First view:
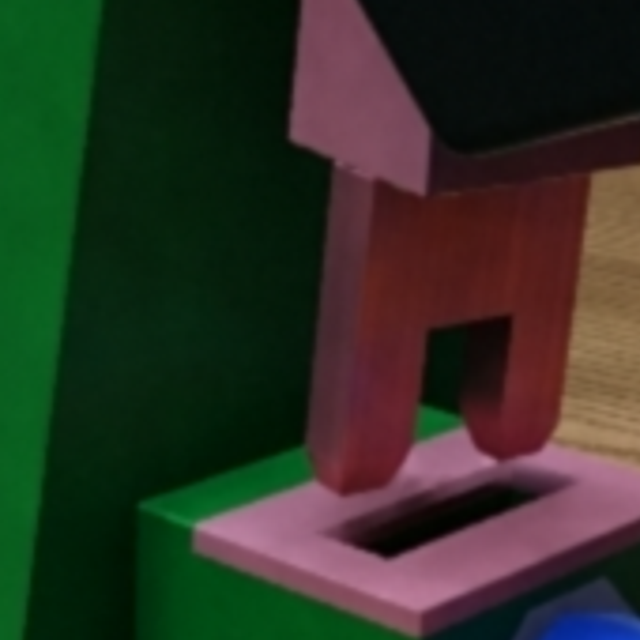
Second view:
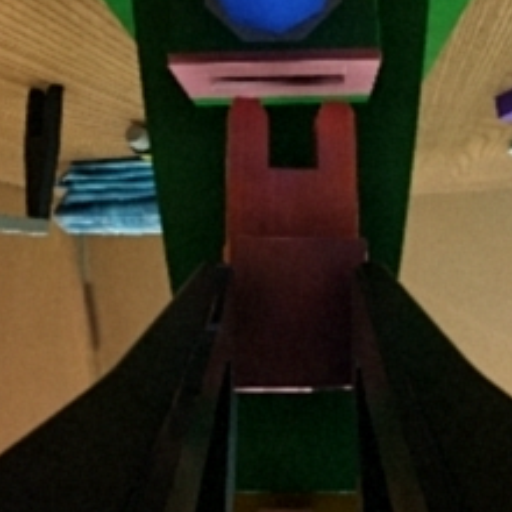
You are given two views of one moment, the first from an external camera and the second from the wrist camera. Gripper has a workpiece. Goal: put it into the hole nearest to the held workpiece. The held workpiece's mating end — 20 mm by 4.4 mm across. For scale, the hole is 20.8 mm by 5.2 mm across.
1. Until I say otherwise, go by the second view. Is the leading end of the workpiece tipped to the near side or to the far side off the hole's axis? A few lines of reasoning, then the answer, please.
If it were straight, the workpiece would be seen about 76° from end-on
It's seen about 72° from end-on
Its rear end leans 76 - 72 = 4° to the near side, so its leading end points to the far side
So: Far side
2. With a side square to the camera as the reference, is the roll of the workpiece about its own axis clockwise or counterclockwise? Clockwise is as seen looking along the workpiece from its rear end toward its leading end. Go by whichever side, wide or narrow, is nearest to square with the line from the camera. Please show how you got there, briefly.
Across its leading end, its midline runs from (230, 98) to (349, 102)
Square to the camera, that would run from (230, 101) to (350, 100)
So it's rolled about 8° clockwise
So: Clockwise
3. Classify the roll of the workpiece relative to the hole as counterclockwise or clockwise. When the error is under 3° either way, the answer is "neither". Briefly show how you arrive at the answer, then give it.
Across its leading end, its midline runs from (230, 98) to (349, 102)
Matched to the hole, that would run from (231, 101) to (350, 99)
So it's rolled about 10° clockwise
So: Clockwise
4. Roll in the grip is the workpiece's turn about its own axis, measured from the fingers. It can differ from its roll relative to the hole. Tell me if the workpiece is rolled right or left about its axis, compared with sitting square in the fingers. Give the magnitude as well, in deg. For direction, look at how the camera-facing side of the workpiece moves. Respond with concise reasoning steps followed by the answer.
Across its leading end, its midline runs from (230, 98) to (349, 102)
Square in the fingers, that would run from (230, 101) to (350, 100)
So it's rolled about 8° right
So: Right, 8°
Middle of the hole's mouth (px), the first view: (453, 506)
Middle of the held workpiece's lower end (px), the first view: (431, 469)
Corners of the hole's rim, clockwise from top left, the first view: (325, 532), (511, 461), (573, 481), (388, 555)
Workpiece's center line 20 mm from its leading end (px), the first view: (462, 196)
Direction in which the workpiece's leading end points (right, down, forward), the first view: [-0.06, 0.95, 0.31]
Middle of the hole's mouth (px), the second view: (276, 81)
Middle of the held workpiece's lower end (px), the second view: (290, 100)
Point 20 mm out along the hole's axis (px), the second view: (278, 204)
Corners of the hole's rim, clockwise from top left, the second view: (210, 78), (341, 74), (340, 84), (215, 87)
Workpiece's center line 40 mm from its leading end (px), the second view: (292, 353)
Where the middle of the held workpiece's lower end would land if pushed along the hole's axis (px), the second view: (290, 81)
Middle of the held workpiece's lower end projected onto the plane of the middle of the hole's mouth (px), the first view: (429, 512)
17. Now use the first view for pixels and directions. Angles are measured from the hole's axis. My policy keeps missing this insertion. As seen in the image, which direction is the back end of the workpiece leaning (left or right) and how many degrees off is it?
Right, 4 degrees
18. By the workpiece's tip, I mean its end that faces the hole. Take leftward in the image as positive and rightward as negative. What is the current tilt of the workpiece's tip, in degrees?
4°
